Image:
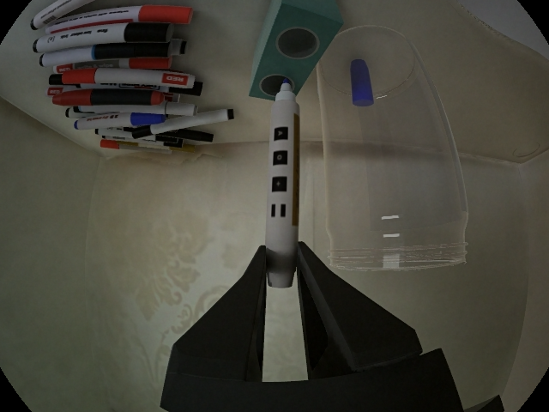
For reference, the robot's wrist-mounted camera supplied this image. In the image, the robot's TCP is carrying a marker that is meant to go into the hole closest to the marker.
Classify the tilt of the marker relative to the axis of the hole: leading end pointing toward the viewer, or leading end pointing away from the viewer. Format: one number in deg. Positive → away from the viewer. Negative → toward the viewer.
-4

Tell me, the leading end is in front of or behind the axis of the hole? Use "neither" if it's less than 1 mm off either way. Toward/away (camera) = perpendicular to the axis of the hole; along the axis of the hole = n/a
in front

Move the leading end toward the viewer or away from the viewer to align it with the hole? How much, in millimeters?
away, 8 mm

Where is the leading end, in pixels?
[286, 79]

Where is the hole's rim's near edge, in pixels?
[276, 75]

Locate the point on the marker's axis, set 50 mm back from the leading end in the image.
[284, 146]

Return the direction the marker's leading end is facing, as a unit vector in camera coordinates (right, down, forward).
[0.04, -0.99, 0.14]

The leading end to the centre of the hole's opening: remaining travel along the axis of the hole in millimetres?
0 mm

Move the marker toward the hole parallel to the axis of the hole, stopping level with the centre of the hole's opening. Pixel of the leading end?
[286, 78]

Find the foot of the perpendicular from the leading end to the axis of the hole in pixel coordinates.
[276, 86]

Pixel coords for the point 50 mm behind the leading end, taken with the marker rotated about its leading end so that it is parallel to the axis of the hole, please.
[285, 143]
